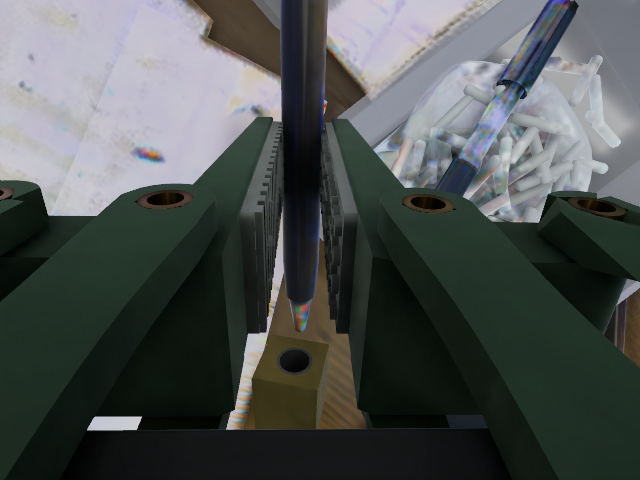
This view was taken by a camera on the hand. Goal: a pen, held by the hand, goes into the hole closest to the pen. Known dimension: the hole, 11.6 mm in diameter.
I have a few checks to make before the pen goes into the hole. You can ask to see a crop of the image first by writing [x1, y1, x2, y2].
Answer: [210, 220, 380, 390]
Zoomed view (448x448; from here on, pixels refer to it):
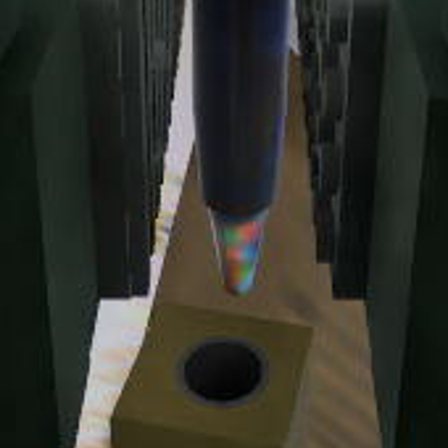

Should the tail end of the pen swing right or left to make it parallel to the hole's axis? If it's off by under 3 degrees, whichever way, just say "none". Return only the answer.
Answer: none

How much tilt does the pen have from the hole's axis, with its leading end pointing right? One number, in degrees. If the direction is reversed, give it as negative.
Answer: 0

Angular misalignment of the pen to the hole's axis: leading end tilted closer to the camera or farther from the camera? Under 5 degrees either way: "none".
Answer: none

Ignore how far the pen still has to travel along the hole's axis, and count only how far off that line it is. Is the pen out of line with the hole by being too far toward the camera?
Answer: No

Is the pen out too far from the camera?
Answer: Yes

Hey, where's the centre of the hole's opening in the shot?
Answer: (223, 370)

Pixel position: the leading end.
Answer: (237, 295)

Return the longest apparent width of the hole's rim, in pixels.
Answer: 79 px

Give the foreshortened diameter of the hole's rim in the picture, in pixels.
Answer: 60 px

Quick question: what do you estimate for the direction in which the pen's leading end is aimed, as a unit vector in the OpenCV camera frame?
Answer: [-0.03, 0.87, 0.50]

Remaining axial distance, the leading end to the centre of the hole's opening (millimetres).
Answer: 11.2 mm

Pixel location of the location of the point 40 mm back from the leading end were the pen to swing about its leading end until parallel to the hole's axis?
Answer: (240, 56)

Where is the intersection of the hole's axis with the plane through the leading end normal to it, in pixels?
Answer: (223, 314)

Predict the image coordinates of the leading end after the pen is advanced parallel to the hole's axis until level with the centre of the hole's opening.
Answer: (236, 351)

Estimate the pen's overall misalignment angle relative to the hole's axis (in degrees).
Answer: 1 degree
